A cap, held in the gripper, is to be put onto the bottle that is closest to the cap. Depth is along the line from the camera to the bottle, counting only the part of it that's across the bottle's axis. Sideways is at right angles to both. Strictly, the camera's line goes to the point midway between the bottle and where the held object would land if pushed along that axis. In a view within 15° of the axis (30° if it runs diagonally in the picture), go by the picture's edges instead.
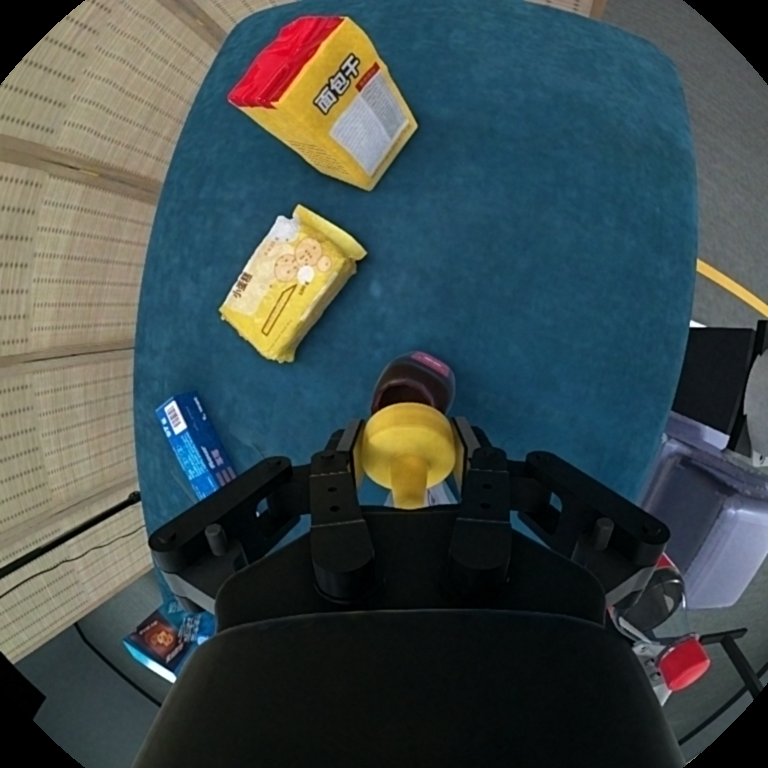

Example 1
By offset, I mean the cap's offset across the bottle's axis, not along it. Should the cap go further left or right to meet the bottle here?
left
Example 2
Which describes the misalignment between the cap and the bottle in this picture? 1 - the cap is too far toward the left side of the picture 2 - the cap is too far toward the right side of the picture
2
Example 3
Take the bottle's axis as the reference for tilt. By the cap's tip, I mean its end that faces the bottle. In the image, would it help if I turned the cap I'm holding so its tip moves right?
Yes
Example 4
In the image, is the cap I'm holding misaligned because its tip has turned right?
No
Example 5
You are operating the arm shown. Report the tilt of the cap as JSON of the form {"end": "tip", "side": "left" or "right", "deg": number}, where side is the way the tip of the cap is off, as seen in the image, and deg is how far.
{"end": "tip", "side": "left", "deg": 19}
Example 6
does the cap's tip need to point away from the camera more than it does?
yes
